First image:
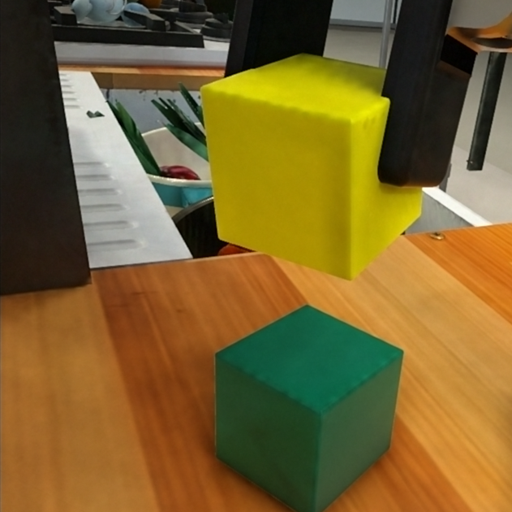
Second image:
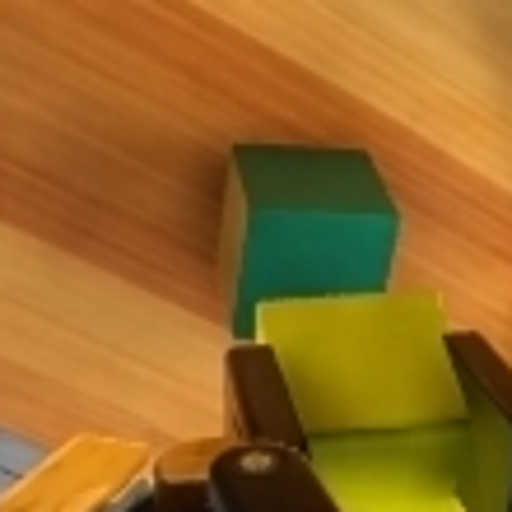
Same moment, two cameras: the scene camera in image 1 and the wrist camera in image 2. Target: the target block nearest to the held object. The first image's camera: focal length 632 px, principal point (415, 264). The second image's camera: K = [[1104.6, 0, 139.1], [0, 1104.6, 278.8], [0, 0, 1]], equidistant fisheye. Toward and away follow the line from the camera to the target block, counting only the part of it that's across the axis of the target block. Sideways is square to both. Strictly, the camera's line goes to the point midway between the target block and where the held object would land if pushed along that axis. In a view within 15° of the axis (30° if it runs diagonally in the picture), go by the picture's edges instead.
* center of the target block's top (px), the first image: (312, 350)
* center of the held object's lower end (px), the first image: (324, 227)
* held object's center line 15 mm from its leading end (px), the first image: (323, 156)
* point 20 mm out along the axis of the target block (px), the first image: (318, 268)
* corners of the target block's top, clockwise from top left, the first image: (212, 352), (306, 301), (406, 349), (320, 414)
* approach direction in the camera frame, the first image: [-0.13, 0.89, 0.44]
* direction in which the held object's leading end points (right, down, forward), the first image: [-0.06, 0.85, 0.53]
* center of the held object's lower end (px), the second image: (343, 360)
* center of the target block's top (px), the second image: (316, 279)
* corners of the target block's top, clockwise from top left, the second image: (249, 207), (404, 215), (376, 345), (230, 341)
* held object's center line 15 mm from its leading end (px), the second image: (358, 425)
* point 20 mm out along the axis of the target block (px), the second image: (336, 340)
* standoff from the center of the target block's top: 28.3 mm
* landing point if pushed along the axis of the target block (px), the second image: (313, 271)
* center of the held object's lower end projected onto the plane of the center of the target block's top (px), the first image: (315, 346)
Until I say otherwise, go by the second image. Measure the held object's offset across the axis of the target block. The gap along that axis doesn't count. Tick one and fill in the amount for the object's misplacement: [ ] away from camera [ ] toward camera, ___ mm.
Toward camera, 1.9 mm
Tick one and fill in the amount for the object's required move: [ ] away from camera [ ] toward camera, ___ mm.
Away from camera, 1.9 mm
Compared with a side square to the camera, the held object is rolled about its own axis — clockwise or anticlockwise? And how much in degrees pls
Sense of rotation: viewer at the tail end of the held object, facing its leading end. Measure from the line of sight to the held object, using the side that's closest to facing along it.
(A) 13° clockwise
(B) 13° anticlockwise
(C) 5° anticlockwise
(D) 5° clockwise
A
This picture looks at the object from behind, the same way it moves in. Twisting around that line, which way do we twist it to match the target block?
Clockwise.
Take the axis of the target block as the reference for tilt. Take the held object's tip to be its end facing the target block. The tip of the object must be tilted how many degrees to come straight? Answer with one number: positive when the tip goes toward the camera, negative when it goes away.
-6°
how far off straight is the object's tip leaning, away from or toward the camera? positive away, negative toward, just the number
-6°
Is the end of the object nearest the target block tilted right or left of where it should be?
right
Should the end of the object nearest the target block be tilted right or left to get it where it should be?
left
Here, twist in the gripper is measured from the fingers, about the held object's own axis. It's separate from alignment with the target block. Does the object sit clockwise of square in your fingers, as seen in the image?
No
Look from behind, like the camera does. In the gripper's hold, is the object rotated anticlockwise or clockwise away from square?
It's rotated anticlockwise by 2 degrees.
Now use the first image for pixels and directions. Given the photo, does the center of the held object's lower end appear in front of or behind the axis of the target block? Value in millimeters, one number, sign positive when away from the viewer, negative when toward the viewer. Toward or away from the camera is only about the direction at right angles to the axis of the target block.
1.8
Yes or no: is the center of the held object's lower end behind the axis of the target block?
yes
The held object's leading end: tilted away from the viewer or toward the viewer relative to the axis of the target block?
away
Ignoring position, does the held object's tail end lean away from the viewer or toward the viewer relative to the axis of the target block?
toward
